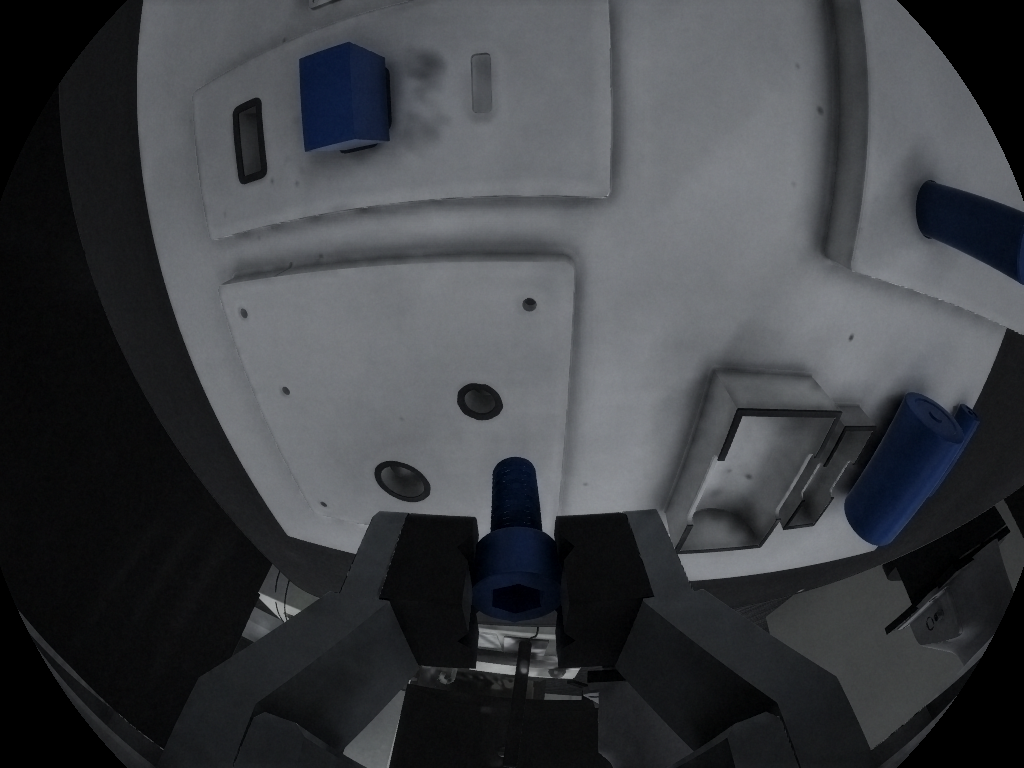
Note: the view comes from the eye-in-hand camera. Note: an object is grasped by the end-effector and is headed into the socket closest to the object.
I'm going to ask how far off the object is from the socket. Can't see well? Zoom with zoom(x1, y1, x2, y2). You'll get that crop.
zoom(350, 220, 780, 650)
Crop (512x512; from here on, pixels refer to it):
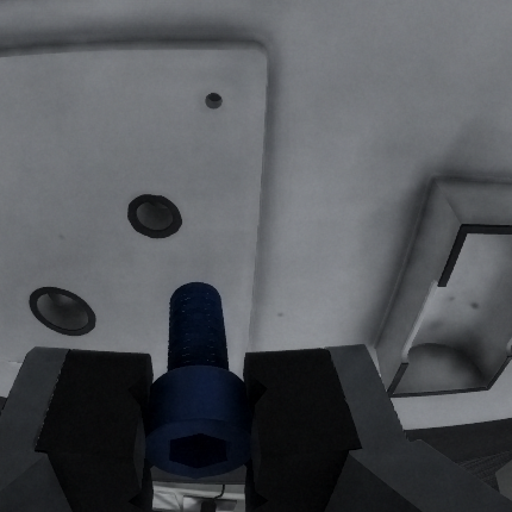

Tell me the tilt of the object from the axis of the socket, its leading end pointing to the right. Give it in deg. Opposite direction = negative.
-5

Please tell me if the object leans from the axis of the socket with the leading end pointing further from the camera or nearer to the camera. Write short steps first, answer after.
Leading end at (195, 300)
20 mm back along its center line: (197, 395)
If it were straight, that would be at (177, 408)
The difference has a component of 14.2 px nearer to the camera
At about 3.93 px/mm, that's 14.2 / 3.93 = 3.6 mm
Its back end leans asin(3.6 / 20) = 10° that way, so its leading end points further from the camera
=> further

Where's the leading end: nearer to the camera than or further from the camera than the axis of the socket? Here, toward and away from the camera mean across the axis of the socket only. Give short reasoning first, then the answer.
Leading end at (195, 300), socket at (154, 217)
Gap along the axis ≈ 33.4 mm
Pushed straight in, it lands at (212, 189)
Its miss has a component of 40.7 px nearer to the camera
Scale that way ≈ 3.62 px/mm
Offset = 40.7 / 3.62 = 11.2 mm
=> nearer
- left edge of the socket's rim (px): (135, 212)
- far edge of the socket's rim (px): (151, 231)
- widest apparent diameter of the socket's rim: 38 px
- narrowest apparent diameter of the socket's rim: 30 px
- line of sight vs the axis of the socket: 38°
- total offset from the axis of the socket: 16.0 mm
